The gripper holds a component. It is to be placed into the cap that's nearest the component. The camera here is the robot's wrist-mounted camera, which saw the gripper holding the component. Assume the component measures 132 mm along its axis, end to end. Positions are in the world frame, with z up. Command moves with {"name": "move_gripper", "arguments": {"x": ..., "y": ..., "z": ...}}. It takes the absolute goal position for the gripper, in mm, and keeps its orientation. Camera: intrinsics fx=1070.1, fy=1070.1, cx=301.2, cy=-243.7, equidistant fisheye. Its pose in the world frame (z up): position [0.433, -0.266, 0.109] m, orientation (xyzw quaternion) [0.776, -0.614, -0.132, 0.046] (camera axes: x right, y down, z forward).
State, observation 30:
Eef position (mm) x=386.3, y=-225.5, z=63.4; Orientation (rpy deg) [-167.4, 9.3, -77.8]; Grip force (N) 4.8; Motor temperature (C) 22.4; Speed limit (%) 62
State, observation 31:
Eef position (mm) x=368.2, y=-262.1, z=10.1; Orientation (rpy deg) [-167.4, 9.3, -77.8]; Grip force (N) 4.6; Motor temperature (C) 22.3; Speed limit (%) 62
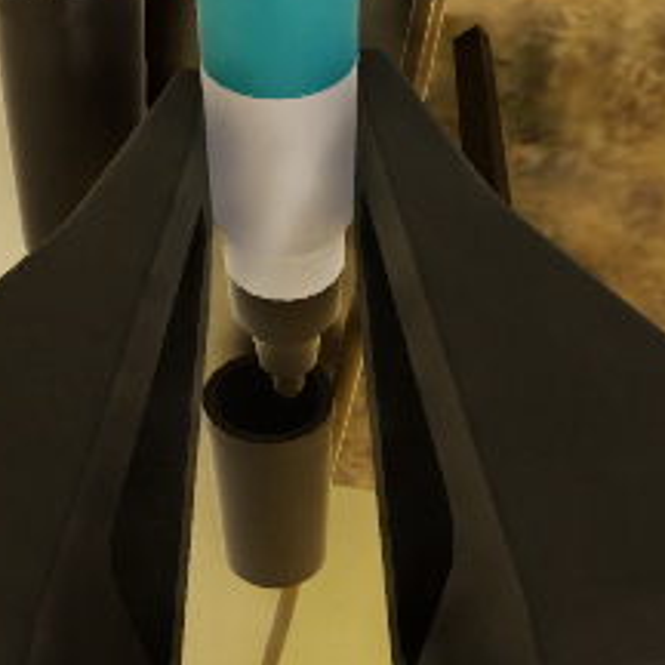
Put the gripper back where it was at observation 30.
{"name": "move_gripper", "arguments": {"x": 386.3, "y": -225.5, "z": 63.4}}
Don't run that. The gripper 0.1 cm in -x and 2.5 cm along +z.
{"name": "move_gripper", "arguments": {"x": 367.2, "y": -262.1, "z": 35.1}}
